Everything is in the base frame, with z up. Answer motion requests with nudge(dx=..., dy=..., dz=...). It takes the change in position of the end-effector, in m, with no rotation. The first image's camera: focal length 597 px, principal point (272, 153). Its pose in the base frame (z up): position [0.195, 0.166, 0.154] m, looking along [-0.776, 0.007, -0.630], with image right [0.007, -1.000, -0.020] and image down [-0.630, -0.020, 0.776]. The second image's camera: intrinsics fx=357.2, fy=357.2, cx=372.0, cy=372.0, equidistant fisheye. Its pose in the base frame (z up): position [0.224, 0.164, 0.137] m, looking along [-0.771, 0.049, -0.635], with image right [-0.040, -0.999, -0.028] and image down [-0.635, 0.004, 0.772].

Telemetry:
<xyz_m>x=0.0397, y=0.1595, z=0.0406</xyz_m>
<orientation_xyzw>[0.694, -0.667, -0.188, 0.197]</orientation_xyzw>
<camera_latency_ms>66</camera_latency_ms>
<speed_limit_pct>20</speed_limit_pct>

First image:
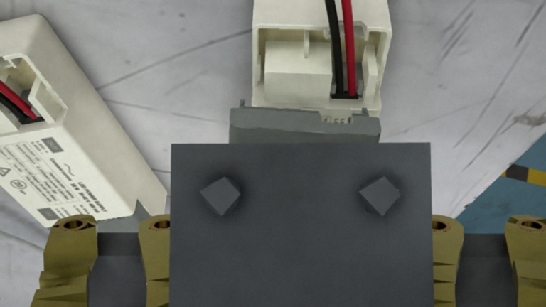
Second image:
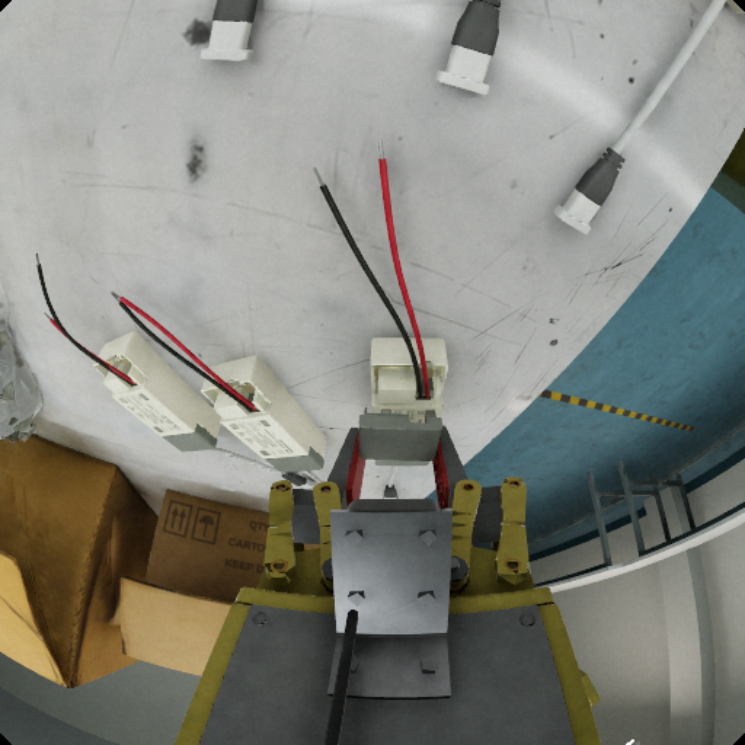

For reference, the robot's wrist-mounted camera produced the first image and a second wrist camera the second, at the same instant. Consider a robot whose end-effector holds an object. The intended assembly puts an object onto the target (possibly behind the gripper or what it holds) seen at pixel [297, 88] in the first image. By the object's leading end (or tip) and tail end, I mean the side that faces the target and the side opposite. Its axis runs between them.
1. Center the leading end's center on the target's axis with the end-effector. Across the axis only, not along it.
nudge(dx=0.0057, dy=0.0010, dz=0.0000)
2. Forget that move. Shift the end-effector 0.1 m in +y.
nudge(dx=0.0000, dy=0.1000, dz=0.0000)
